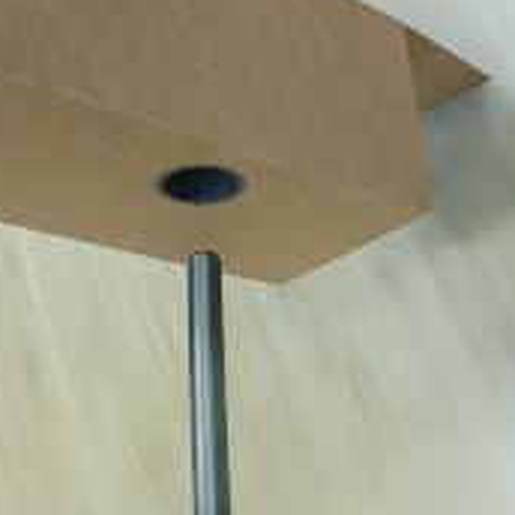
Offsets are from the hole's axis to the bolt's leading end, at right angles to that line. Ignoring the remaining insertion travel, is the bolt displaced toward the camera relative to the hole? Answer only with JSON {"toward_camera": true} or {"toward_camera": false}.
{"toward_camera": true}
